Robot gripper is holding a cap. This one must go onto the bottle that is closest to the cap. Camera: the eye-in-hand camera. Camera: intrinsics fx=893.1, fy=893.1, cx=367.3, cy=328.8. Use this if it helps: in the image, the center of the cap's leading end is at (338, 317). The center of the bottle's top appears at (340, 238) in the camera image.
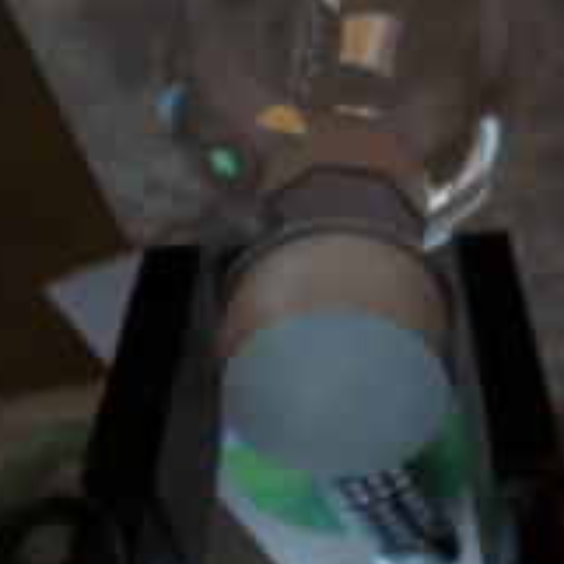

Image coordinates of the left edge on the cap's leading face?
(220, 313)

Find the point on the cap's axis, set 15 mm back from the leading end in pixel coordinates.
(335, 397)

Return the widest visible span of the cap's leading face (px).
236 px

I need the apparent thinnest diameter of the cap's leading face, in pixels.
185 px

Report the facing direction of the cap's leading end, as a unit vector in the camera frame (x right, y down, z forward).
[0.00, -0.63, 0.78]

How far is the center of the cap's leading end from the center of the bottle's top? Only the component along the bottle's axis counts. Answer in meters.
0.013 m

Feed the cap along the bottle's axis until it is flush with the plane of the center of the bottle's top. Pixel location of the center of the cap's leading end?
(340, 257)

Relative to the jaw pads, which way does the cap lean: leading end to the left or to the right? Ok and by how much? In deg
0°
